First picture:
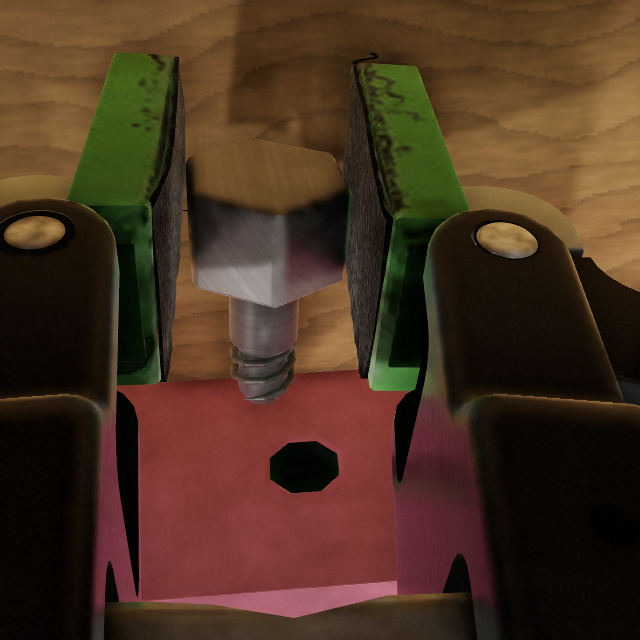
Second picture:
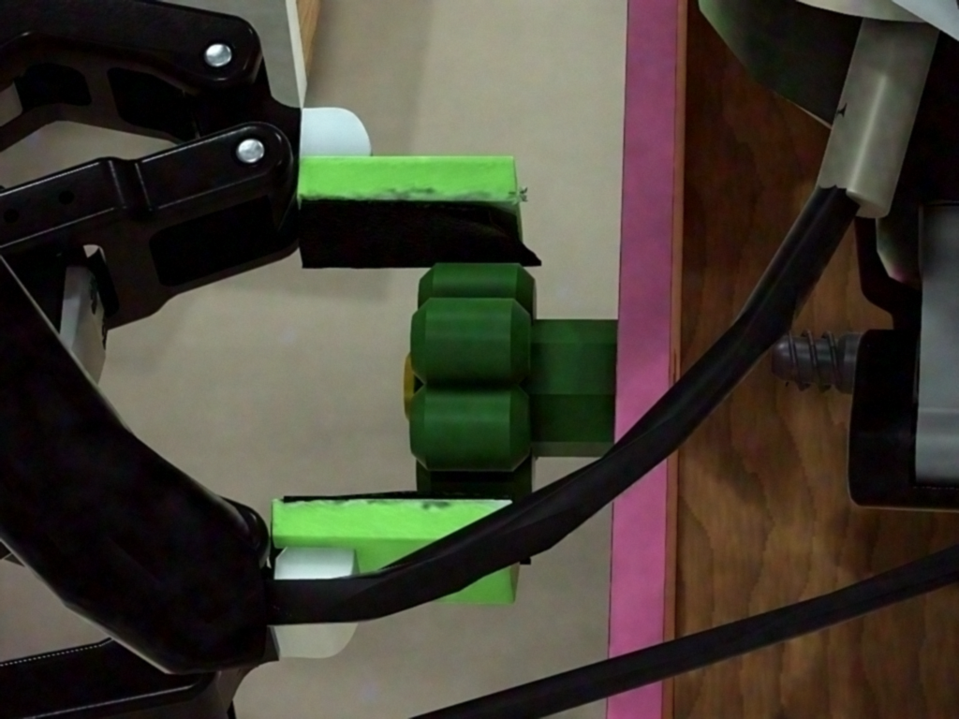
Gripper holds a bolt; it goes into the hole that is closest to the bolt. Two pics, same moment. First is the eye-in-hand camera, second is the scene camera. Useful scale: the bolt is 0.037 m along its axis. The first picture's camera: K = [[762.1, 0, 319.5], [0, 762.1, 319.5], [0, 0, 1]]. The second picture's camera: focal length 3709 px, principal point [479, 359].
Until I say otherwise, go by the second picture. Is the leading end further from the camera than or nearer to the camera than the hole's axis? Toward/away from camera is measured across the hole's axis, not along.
further

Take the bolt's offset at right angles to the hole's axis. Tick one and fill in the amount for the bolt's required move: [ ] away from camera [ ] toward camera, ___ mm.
Toward camera, 3.3 mm

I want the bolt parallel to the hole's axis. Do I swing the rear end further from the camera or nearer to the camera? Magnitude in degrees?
further, 2 deg

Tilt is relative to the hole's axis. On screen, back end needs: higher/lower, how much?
Higher, 4°
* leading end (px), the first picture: [262, 394]
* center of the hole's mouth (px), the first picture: [304, 462]
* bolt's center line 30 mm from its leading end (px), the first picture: [266, 219]
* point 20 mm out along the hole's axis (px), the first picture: [299, 368]
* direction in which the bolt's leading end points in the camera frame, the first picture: [-0.06, 0.82, 0.57]
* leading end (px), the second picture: [771, 357]
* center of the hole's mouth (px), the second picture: [674, 388]
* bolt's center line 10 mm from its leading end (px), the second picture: [835, 362]
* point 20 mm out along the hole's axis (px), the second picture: [803, 388]
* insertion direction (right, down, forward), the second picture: [-1.00, -0.01, 0.08]
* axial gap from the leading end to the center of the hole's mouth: 1.51 cm
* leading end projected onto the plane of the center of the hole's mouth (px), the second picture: [675, 356]
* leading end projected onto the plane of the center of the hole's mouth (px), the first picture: [268, 463]
